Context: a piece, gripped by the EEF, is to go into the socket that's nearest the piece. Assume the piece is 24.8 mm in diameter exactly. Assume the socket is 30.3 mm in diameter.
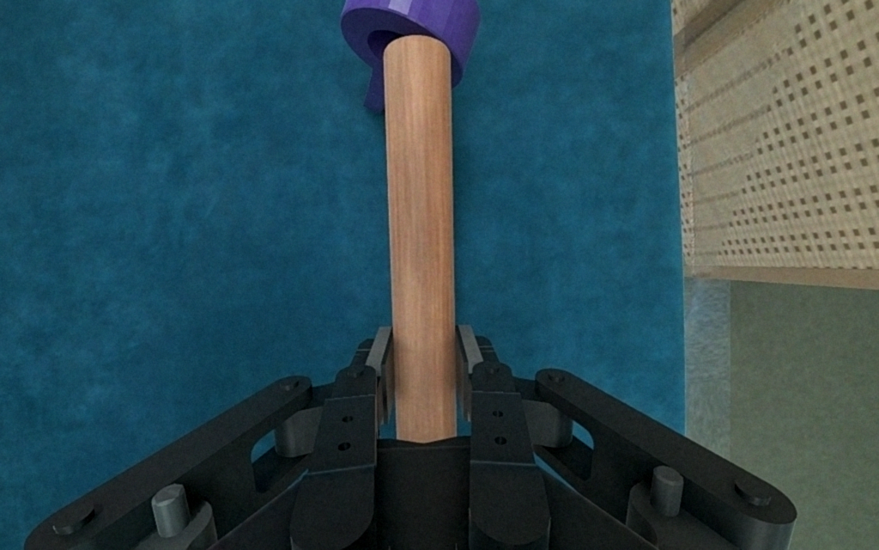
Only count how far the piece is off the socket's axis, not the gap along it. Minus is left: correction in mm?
-5 mm
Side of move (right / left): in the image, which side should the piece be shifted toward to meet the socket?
Left
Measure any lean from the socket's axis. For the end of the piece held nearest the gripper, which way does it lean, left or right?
right
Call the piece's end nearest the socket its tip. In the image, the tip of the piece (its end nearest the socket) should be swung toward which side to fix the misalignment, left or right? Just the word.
right
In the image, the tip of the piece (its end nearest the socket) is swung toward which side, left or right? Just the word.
left
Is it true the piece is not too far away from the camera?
Yes
